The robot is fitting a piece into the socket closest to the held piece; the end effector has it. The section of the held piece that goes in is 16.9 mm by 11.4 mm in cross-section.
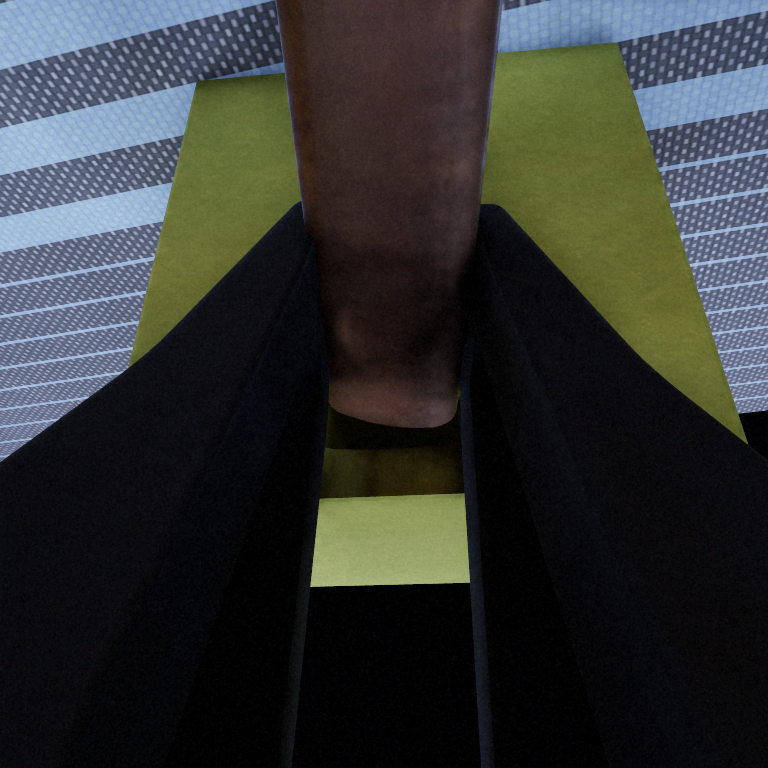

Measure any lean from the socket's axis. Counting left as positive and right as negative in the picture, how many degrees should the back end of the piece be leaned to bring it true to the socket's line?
5°
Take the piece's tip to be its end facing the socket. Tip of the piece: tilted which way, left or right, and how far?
5° to the left
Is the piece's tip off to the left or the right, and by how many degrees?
The left, 5°
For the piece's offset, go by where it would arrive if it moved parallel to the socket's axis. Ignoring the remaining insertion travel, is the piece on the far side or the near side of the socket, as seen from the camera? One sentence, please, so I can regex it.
It is on the near side.
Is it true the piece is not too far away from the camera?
Yes
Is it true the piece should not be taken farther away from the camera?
No
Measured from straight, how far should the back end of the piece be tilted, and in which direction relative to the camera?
5°, toward the camera
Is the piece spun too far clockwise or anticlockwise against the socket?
clockwise
